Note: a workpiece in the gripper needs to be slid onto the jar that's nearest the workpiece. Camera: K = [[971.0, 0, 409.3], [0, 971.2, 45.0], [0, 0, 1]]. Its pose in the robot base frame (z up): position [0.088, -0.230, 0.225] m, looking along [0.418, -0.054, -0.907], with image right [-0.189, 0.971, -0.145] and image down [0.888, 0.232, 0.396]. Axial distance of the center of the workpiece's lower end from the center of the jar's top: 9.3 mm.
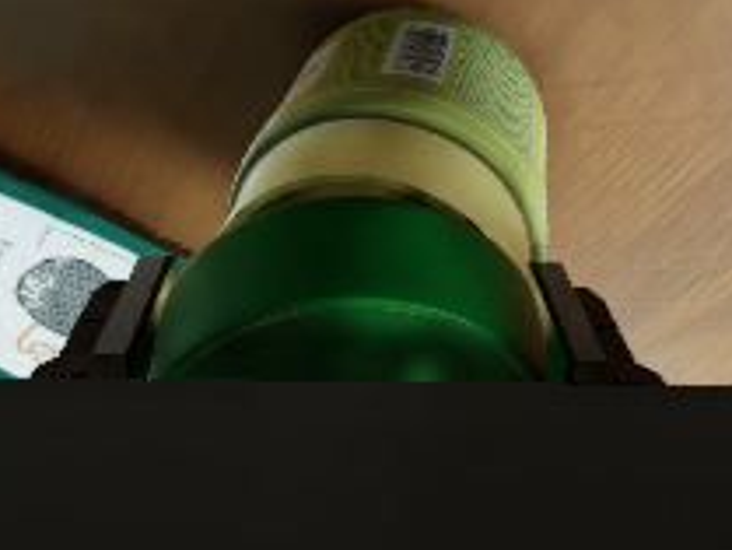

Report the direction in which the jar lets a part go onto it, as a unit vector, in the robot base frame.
[0.00, 0.00, -1.00]
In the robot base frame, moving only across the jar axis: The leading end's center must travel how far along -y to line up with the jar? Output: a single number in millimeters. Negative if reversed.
0.0
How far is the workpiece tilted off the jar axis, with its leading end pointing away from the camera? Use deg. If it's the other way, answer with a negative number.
-3
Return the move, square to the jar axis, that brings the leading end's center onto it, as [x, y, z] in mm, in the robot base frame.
[0.3, 0.0, 0.0]
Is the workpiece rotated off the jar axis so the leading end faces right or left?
left
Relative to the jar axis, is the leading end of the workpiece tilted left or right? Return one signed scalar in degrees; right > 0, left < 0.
-12
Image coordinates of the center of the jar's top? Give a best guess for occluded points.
(361, 315)
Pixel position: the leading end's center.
(351, 347)
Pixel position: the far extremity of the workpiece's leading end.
(313, 471)
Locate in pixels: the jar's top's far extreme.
(327, 431)
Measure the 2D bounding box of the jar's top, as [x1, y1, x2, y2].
[204, 176, 522, 438]
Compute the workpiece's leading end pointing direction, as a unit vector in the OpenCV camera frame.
[-0.05, -0.49, 0.87]
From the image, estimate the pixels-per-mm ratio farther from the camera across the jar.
4.2
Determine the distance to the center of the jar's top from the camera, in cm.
19.0 cm
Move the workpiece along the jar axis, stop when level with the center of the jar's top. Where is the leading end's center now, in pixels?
(361, 314)
